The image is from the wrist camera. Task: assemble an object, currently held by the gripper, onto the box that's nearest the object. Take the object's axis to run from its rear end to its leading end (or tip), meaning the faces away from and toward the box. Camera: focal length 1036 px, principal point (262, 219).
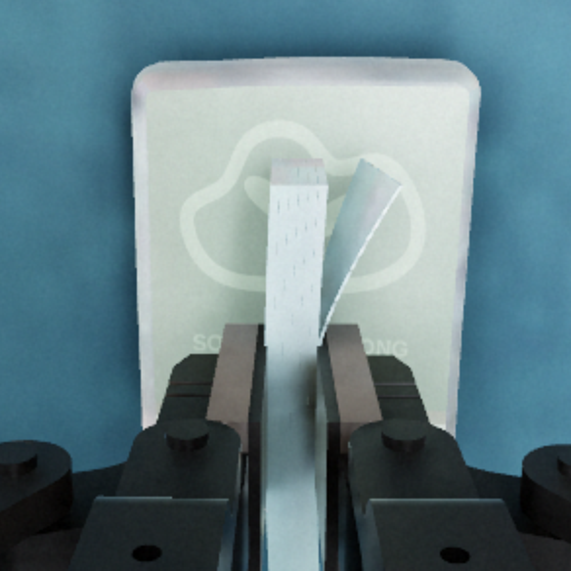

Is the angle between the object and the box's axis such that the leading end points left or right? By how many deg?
1° right
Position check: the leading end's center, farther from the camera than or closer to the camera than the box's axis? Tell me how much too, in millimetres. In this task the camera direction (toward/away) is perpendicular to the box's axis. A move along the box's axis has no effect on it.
11.0 mm farther
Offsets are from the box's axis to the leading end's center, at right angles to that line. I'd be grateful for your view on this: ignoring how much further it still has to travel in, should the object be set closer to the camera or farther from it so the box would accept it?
closer
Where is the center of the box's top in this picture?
(304, 311)
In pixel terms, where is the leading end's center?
(304, 384)
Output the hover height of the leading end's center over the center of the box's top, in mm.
3.4
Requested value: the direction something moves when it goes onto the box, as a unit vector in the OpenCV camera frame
[-0.01, -0.27, 0.96]
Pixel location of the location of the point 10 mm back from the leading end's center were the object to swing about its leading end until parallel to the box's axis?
(307, 411)
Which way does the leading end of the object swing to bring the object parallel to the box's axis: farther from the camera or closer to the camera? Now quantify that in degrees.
1° closer
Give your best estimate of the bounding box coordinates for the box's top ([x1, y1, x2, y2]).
[142, 83, 470, 514]
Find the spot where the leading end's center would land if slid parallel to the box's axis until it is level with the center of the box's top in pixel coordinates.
(303, 375)
